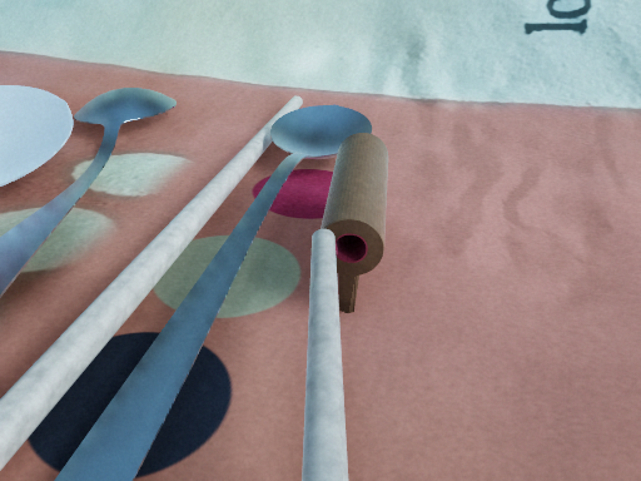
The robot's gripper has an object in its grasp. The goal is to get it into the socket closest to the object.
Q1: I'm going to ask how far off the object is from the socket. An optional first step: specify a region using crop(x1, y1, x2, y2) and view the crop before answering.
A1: crop(260, 180, 420, 340)
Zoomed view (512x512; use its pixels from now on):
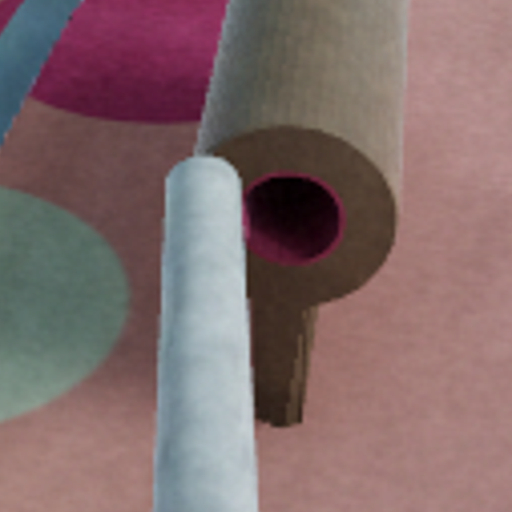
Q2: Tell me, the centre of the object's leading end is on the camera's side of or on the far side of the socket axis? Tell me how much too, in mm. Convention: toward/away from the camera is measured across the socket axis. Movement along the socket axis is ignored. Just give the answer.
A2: 4.5 mm to the camera's side
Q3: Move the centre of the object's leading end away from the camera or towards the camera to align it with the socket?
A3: away
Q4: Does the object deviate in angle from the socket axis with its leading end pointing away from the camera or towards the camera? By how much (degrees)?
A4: 1.8° towards
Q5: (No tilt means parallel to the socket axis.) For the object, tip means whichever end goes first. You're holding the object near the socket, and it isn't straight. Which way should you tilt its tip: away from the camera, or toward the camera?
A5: away
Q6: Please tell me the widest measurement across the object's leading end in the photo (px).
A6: 74
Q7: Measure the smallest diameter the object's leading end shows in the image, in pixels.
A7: 62
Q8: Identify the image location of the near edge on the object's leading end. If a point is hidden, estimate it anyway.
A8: (208, 147)
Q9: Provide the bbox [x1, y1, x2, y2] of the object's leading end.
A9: [166, 147, 239, 209]
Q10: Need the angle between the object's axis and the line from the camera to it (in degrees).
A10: 33.3
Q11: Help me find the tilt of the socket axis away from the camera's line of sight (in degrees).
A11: 31.8
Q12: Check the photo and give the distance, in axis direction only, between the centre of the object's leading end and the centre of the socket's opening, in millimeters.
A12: 4.2
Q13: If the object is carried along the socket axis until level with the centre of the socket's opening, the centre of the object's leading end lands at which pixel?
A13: (210, 145)
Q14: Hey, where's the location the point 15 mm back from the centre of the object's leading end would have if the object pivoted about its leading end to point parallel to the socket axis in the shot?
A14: (174, 314)
